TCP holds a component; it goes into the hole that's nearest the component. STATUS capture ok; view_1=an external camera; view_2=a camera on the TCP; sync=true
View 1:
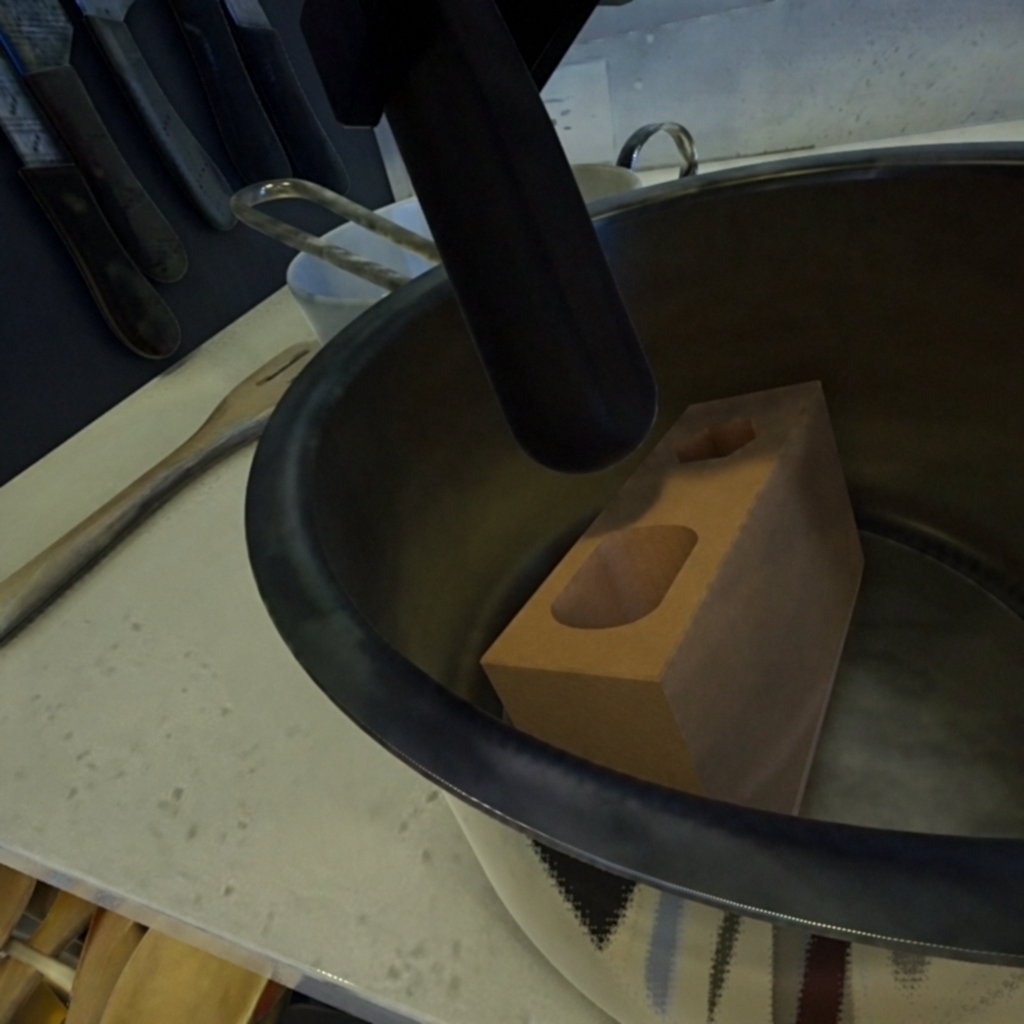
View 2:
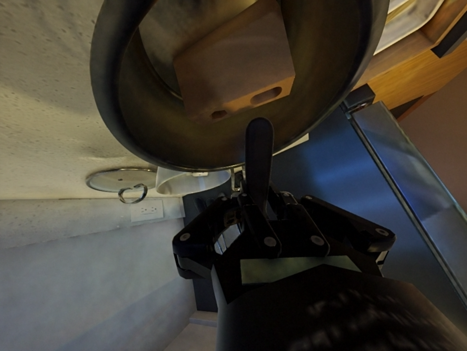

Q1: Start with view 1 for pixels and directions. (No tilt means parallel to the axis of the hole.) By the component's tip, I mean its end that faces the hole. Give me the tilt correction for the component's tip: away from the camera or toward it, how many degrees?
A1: Away from the camera, 20.8°

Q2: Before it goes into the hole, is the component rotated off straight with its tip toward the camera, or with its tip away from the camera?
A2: It's rotated with its tip toward the camera.

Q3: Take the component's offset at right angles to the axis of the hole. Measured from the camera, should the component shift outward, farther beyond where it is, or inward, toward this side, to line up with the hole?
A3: Inward

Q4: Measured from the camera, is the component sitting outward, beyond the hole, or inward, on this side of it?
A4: Outward

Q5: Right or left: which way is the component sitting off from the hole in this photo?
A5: right

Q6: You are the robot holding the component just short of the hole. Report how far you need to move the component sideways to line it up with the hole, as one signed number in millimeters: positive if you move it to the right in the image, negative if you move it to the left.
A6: -4.4 mm

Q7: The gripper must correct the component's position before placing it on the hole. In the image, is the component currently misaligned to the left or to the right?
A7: To the right
